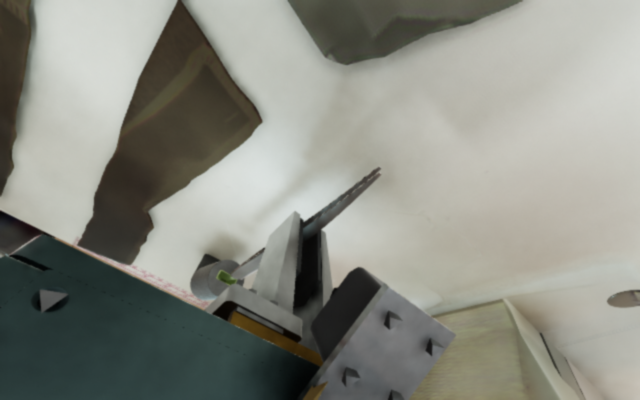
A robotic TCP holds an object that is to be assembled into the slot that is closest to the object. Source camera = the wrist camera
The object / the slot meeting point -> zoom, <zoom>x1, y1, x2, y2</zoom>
<zoom>180, 210, 280, 310</zoom>
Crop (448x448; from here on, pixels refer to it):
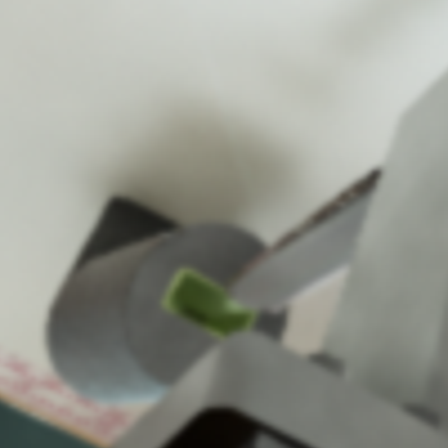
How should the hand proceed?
Tilt the object's back end 12.0° down in the image and 5.4° towards the camera, pivoting on its leading end. Then guide it straight in.
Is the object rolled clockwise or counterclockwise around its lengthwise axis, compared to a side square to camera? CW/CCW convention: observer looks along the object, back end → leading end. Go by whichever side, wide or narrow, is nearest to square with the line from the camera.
Counterclockwise
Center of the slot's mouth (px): (211, 307)
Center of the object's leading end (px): (239, 304)
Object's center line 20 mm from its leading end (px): (296, 264)
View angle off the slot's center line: 21.8°
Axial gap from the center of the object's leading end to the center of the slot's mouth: 13 mm
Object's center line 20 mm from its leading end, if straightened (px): (290, 293)
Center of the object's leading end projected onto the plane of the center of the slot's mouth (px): (210, 310)
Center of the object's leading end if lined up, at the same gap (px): (240, 300)
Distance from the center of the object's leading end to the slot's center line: 1 mm
